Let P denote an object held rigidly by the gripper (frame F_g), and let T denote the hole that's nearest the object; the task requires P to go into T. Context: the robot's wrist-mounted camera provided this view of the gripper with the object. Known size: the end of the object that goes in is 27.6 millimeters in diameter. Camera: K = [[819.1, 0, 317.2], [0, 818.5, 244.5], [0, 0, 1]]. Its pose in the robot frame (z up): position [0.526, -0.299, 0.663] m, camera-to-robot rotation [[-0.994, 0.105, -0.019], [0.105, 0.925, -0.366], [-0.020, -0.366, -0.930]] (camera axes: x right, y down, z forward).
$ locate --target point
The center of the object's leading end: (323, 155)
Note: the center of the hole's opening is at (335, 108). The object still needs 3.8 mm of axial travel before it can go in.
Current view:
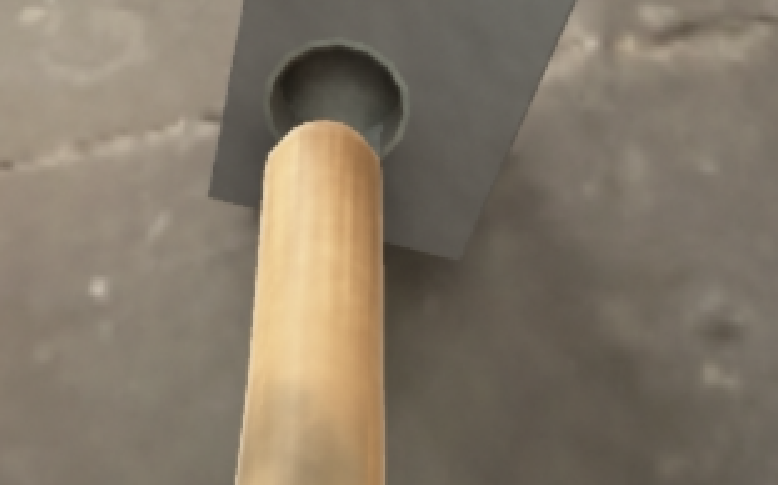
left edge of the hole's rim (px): (269, 95)
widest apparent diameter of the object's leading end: 95 px
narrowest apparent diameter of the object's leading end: 71 px
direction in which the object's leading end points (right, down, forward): [0.00, -0.74, 0.67]
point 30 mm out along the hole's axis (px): (323, 174)
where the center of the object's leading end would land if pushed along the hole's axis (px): (324, 147)

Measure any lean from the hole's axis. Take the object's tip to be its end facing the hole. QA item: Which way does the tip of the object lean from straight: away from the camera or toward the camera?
The tip leans 10° toward the camera.

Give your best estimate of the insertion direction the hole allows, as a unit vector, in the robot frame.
[-0.18, -0.83, -0.52]

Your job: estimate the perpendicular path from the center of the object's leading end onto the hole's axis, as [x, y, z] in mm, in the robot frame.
[-3.4, -5.1, 9.4]

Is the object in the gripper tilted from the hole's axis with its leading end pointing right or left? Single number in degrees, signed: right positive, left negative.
-8

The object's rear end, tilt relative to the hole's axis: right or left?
right

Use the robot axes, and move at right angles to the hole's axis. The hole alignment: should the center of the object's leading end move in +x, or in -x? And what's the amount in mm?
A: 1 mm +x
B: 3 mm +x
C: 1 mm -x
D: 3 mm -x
D

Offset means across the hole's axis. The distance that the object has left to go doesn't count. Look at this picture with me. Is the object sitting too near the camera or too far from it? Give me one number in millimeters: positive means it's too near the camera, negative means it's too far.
-11 mm

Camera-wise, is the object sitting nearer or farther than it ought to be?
farther
